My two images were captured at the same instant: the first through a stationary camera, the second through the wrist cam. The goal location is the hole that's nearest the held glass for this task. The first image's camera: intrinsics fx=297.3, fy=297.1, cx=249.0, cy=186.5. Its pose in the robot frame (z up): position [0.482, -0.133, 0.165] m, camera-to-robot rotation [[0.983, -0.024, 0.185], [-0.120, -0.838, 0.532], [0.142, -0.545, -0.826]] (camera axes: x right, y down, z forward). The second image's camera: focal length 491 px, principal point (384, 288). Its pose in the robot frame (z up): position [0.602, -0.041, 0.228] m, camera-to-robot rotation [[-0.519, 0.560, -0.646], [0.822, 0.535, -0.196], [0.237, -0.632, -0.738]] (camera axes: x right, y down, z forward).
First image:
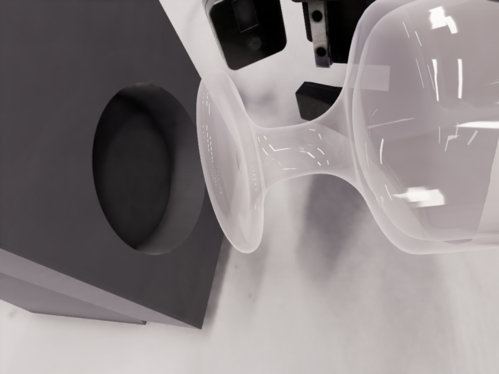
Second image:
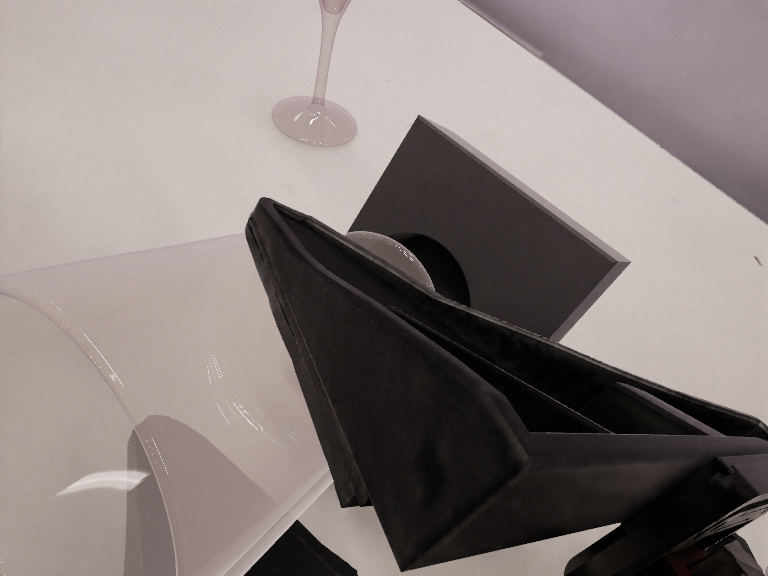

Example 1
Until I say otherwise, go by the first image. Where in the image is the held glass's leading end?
(230, 163)
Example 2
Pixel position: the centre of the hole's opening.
(163, 169)
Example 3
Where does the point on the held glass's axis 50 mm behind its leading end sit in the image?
(399, 131)
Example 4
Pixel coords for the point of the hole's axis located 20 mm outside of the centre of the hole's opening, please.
(214, 165)
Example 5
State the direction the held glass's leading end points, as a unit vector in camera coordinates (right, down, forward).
[-0.97, 0.16, 0.20]
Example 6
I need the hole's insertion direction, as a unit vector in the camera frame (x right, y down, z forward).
[-0.93, 0.04, 0.37]
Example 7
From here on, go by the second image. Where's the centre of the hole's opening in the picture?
(404, 303)
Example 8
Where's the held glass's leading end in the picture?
(368, 307)
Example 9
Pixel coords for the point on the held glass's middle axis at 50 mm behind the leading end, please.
(281, 353)
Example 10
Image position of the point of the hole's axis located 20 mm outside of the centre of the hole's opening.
(376, 306)
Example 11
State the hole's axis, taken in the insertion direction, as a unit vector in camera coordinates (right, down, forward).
[0.56, -0.04, 0.83]
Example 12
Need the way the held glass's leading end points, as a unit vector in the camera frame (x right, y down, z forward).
[0.45, -0.22, 0.87]
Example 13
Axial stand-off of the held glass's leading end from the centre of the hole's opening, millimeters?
25.7 mm
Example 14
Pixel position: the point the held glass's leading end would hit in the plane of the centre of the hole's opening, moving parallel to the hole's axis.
(405, 302)
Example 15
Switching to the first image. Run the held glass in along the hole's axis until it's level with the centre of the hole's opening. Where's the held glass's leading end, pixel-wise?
(163, 168)
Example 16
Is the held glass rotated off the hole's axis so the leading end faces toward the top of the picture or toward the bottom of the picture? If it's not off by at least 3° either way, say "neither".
down
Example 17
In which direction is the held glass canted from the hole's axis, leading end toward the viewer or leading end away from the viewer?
toward
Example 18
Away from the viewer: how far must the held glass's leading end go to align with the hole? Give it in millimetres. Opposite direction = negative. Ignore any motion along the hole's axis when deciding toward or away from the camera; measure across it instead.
0.1
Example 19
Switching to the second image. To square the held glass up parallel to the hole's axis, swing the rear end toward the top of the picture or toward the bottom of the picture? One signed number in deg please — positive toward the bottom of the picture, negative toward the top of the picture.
-11
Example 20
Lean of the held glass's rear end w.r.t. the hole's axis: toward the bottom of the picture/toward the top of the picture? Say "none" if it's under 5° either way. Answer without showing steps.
down
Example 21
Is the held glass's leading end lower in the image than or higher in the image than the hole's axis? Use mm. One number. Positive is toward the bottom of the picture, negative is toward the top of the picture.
-0.1
